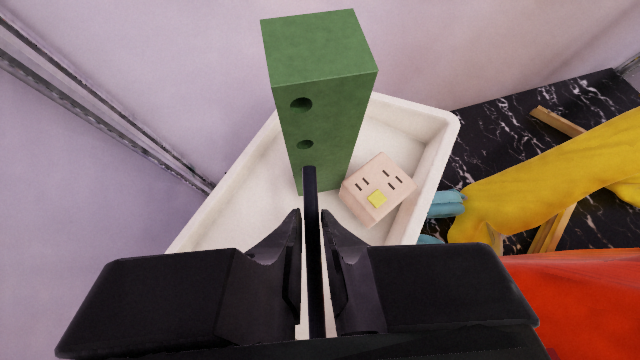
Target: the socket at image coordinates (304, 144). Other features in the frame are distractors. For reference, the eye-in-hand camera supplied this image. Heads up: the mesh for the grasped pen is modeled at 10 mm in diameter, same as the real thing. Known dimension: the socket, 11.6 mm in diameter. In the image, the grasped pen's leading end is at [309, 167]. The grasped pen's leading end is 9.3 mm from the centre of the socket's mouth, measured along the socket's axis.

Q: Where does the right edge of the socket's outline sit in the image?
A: [313, 142]

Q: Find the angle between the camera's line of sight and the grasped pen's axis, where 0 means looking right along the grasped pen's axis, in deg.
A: 69.9°

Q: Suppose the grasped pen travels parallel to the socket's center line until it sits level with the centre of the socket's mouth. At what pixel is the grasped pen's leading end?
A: [306, 156]

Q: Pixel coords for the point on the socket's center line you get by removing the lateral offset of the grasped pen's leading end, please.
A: [307, 157]

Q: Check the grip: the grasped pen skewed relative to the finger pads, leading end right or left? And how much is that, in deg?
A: right, 0.4°

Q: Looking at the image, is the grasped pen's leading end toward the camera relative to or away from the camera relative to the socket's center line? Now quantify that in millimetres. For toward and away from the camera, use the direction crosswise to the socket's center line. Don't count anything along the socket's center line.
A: away, 16.4 mm

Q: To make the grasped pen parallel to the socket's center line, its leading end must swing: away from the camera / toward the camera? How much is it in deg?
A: away, 4.5°

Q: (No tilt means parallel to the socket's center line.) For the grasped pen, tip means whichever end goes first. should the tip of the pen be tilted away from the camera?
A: yes

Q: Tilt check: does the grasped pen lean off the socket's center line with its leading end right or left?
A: right

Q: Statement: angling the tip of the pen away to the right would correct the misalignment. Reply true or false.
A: false
